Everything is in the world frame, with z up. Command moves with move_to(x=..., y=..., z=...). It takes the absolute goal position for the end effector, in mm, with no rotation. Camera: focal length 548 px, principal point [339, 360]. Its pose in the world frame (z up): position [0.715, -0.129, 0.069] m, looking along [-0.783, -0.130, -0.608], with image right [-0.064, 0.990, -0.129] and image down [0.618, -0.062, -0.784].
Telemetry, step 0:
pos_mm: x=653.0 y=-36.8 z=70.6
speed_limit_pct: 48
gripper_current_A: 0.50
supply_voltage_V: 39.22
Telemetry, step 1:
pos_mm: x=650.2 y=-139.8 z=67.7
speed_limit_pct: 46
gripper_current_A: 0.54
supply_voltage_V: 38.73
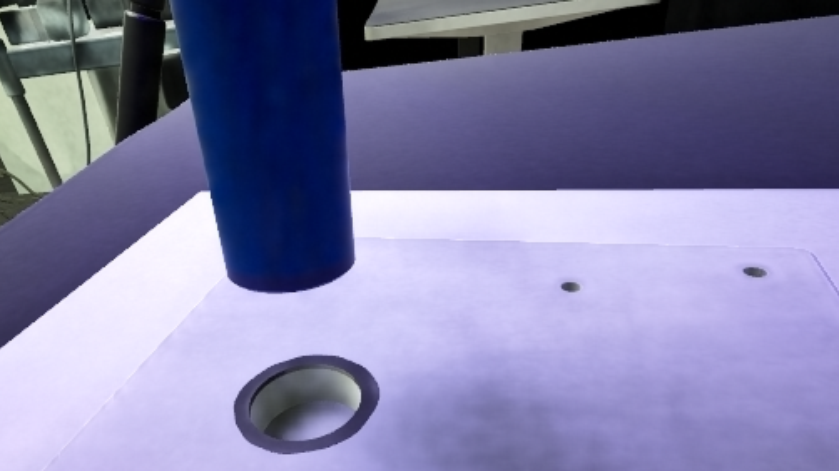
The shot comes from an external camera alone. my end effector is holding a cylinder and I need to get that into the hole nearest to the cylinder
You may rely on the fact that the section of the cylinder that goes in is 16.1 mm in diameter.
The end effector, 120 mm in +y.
move_to(x=650.2, y=-19.8, z=67.7)
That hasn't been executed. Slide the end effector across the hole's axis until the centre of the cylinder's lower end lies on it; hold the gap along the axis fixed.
move_to(x=649.9, y=-142.0, z=67.7)
